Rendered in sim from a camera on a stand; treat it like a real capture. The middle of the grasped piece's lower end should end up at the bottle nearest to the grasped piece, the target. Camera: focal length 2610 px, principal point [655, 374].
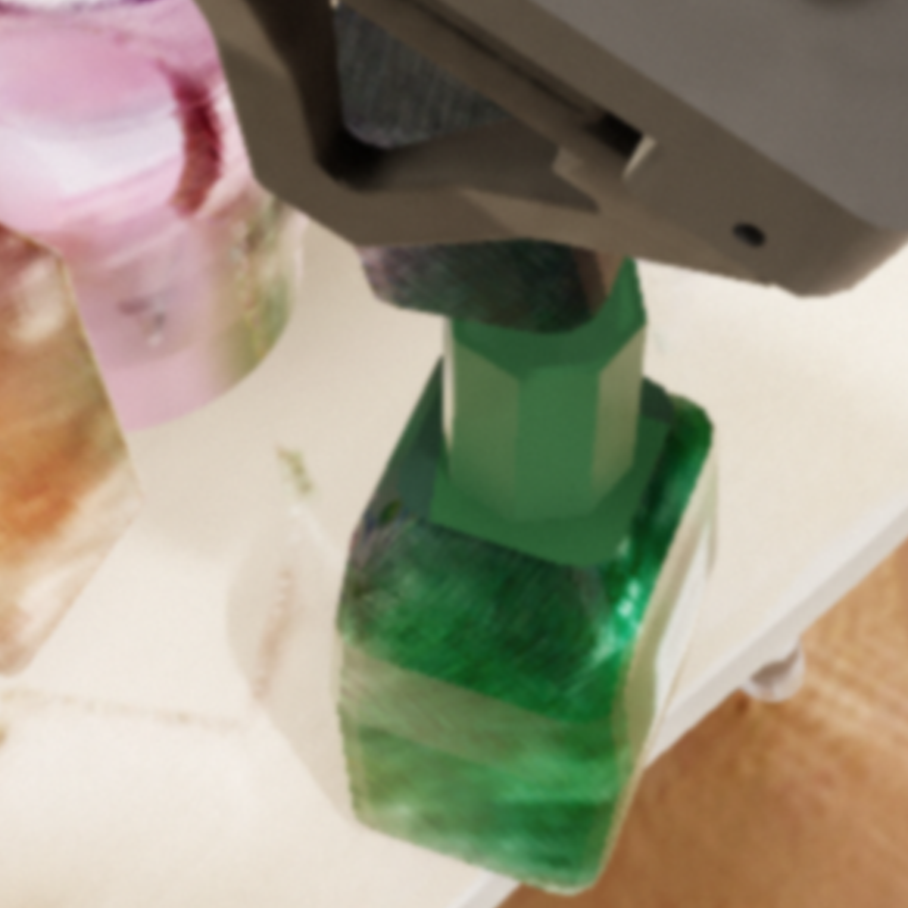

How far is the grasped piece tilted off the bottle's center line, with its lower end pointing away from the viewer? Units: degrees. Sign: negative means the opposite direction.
2
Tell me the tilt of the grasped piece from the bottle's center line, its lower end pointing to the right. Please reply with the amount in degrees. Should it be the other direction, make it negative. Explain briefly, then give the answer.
Lower end at [513, 212]
20 mm back along its center line: [474, 98]
If it were straight, that would be at [517, 92]
The difference has a component of 42.3 px to the left
At about 9.46 px/mm, that's 42.3 / 9.46 = 4.5 mm
Its rear end leans asin(4.5 / 20) = 13° that way, so its lower end points to the right
Answer: 13
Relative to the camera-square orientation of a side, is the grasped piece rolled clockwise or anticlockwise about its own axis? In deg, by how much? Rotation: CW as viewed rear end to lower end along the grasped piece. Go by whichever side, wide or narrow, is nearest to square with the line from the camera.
clockwise, 34°
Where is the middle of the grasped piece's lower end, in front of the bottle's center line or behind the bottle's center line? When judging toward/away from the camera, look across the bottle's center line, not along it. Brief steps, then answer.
Lower end at [513, 212], bottle at [545, 297]
Gap along the axis ≈ 9.4 mm
Pushed straight on, it lands at [511, 264]
Its miss has a component of 32.0 px away from the viewer
Scale that way ≈ 6.89 px/mm
Offset = 32.0 / 6.89 = 4.6 mm
Answer: behind
